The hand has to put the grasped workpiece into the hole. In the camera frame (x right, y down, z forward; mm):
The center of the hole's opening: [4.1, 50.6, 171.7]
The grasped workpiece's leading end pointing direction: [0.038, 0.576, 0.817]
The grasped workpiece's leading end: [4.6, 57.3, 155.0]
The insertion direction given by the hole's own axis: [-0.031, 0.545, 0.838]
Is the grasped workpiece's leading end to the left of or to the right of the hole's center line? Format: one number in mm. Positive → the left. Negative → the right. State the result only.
-0.2
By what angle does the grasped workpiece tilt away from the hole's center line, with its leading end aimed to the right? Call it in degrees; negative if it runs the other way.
4.0
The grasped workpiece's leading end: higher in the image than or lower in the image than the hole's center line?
lower
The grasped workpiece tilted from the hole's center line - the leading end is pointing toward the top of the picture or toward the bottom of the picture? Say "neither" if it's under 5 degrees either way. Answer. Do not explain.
neither
